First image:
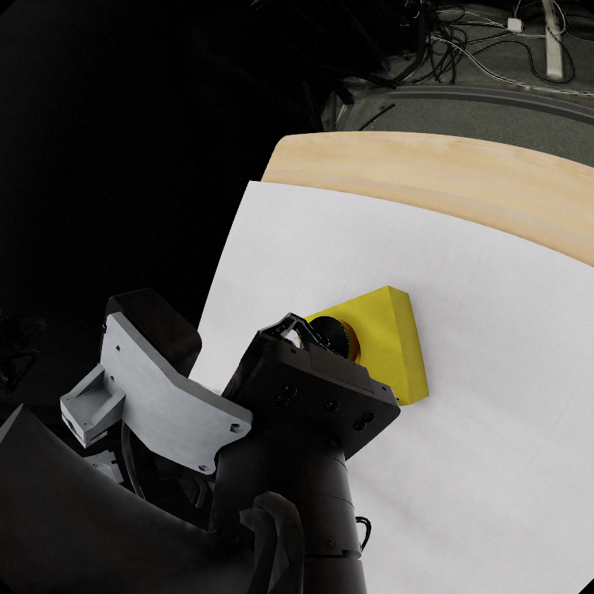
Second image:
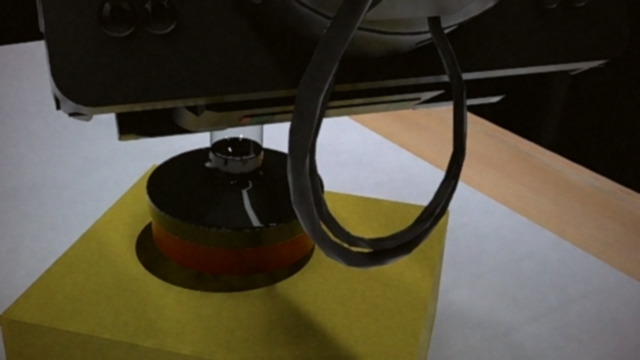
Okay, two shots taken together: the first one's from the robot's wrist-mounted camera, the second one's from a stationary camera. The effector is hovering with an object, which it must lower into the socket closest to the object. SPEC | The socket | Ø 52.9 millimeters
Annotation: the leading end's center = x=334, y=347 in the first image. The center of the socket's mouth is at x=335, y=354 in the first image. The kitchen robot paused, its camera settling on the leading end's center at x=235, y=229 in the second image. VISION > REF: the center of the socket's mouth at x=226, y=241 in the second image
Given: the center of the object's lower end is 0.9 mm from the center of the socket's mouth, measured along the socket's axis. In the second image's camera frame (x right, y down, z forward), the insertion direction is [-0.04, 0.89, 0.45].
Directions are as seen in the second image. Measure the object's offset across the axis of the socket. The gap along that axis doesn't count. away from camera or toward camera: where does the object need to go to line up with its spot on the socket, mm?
toward camera, 5.8 mm
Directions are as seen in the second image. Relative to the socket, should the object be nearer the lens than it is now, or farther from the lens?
Nearer
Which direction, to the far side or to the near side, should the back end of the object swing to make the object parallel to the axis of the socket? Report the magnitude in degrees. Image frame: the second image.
1 degree to the far side
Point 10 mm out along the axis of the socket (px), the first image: x=328, y=354
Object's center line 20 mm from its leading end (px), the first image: x=319, y=347
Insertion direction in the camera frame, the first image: [0.71, 0.14, 0.69]
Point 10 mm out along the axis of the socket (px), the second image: x=225, y=212
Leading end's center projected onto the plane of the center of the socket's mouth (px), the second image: x=235, y=231
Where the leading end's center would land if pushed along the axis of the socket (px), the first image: x=334, y=347
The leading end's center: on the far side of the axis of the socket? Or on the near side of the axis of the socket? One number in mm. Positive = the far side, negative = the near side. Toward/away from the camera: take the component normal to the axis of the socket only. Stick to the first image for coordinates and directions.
0.6
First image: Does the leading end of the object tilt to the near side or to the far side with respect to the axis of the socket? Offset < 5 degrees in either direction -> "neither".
neither
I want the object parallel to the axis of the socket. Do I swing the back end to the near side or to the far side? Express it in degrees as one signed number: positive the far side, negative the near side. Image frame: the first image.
1
